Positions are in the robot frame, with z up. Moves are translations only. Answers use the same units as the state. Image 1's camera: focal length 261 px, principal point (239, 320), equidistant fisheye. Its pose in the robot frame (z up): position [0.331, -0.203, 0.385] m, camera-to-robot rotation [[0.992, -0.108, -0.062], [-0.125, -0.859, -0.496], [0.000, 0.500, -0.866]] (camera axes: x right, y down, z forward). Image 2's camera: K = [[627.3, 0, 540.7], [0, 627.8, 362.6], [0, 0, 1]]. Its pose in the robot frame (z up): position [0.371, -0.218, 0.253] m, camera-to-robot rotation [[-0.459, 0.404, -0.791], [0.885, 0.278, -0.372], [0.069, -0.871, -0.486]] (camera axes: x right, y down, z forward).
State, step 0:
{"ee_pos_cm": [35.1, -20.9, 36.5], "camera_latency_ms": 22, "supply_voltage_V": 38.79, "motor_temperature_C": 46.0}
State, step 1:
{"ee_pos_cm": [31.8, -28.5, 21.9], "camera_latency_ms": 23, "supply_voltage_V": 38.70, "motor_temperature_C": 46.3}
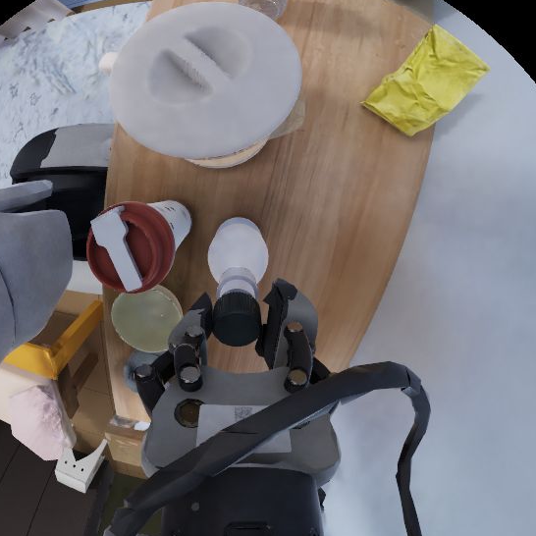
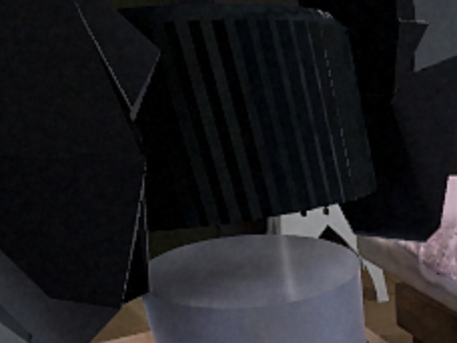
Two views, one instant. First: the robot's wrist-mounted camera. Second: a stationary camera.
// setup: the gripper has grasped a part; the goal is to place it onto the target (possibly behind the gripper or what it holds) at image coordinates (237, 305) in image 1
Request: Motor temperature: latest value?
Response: 46.3 C
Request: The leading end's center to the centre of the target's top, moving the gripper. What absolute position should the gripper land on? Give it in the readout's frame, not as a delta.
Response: [31.8, -28.5, 21.1]
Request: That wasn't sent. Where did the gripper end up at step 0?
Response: [35.1, -20.9, 36.5]
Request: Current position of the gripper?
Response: [31.8, -28.5, 21.9]
